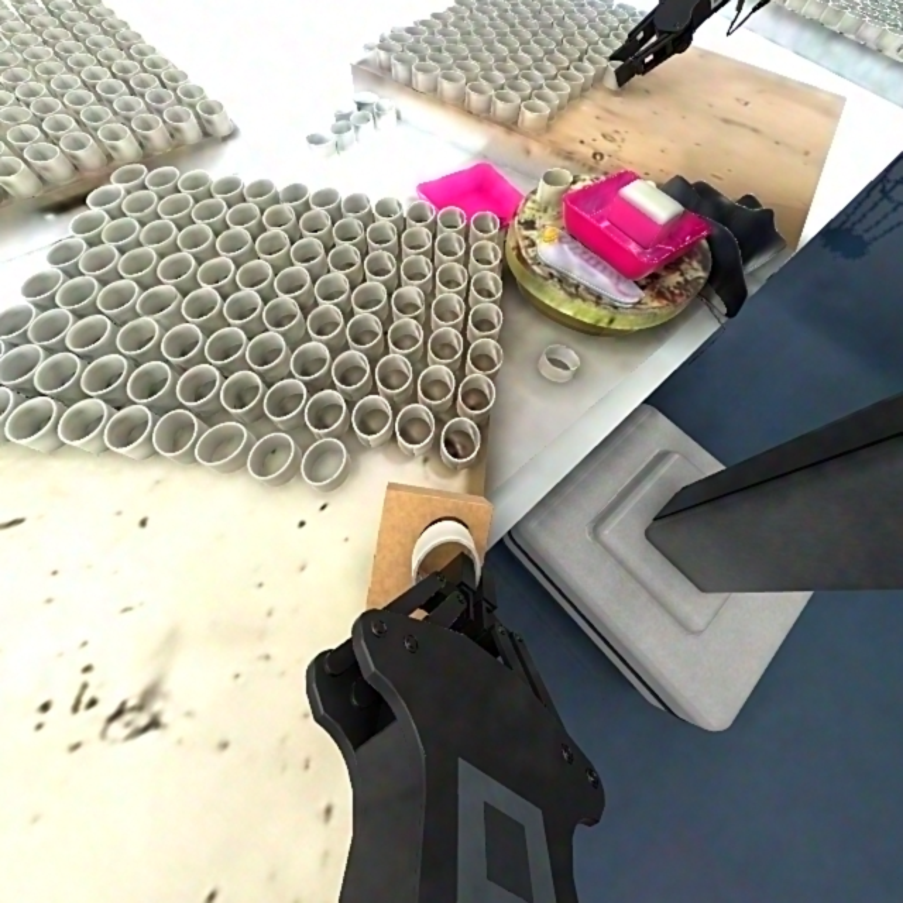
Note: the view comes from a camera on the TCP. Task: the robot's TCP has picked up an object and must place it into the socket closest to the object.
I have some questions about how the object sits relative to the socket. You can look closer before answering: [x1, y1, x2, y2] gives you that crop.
[380, 490, 540, 650]
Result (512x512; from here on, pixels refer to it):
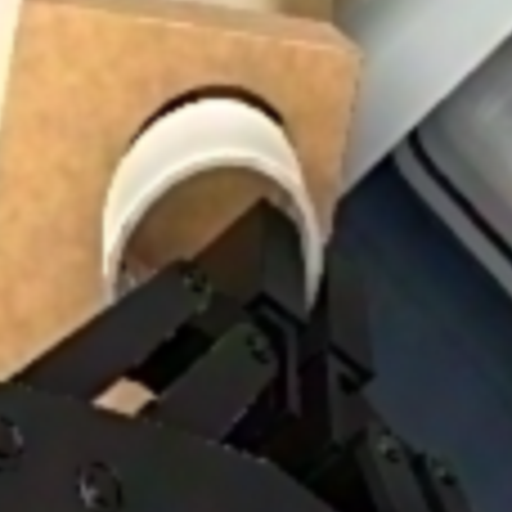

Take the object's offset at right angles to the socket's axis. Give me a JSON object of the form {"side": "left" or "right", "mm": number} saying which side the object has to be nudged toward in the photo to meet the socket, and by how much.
{"side": "right", "mm": 1.2}

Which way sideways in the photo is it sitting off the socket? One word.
left

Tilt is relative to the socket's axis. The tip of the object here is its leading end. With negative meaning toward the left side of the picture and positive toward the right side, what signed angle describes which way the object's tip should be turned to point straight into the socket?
-4°

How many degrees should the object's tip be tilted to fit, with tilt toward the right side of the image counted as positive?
-4°
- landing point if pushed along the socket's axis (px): (193, 182)
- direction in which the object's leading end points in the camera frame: [-0.10, -0.20, 0.97]

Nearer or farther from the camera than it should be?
nearer
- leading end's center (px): (202, 210)
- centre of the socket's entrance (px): (206, 196)
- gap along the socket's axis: 12.4 mm
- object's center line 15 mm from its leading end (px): (211, 266)

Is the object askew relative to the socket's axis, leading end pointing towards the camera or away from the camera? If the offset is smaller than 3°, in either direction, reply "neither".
towards

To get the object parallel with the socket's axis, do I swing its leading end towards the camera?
no
